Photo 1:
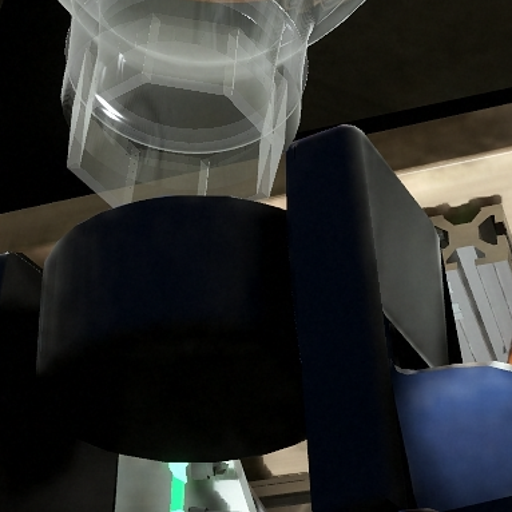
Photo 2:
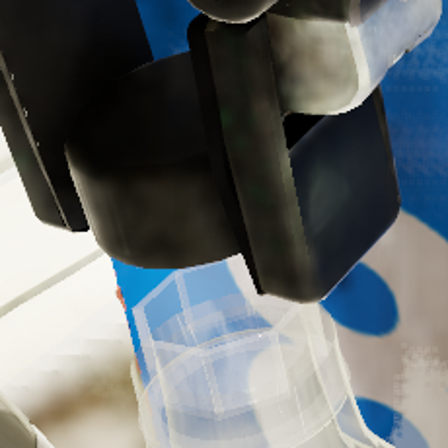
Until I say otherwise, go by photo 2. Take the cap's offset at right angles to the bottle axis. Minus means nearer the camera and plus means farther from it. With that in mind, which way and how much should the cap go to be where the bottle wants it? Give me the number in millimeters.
+4 mm

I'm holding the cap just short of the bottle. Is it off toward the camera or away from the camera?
It's off toward the camera.

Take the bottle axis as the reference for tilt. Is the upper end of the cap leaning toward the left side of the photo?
Yes

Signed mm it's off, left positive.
-2 mm

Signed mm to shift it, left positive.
2 mm

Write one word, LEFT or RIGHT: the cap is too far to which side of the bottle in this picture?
RIGHT

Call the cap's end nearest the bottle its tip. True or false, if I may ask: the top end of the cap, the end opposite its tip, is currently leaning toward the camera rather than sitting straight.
True

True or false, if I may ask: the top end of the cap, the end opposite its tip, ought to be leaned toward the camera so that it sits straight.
False

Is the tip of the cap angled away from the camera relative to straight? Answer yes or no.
yes
